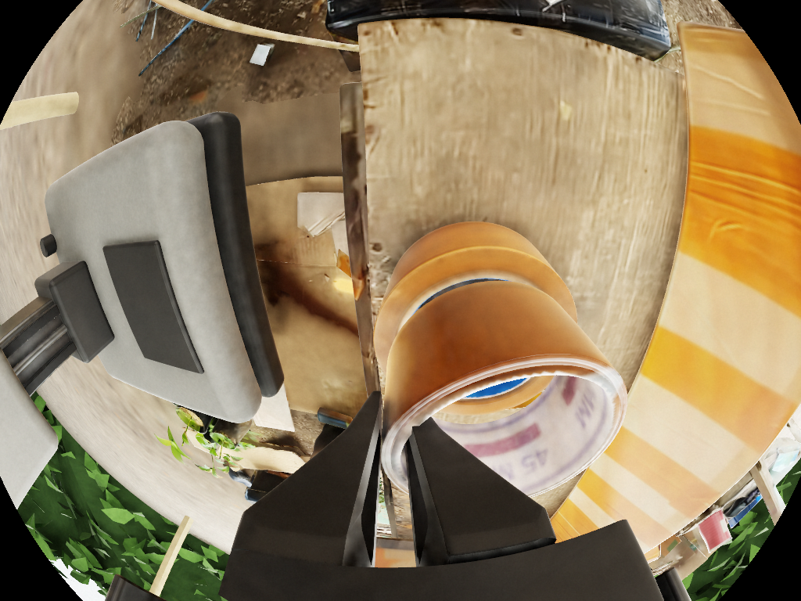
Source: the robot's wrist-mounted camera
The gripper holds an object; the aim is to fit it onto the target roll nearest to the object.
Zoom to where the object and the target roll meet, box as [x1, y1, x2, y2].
[190, 90, 630, 530]
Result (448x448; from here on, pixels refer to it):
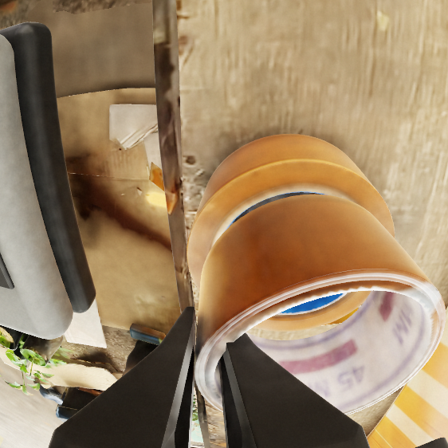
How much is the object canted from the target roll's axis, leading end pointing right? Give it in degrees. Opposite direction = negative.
-4
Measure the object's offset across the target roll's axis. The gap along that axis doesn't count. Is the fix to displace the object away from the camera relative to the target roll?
Yes
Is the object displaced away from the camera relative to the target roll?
No
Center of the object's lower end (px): (300, 286)
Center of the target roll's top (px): (293, 263)
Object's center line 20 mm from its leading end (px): (309, 319)
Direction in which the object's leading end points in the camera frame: [0.04, -0.47, 0.88]
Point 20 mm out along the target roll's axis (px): (298, 291)
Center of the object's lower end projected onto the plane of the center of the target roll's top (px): (295, 261)
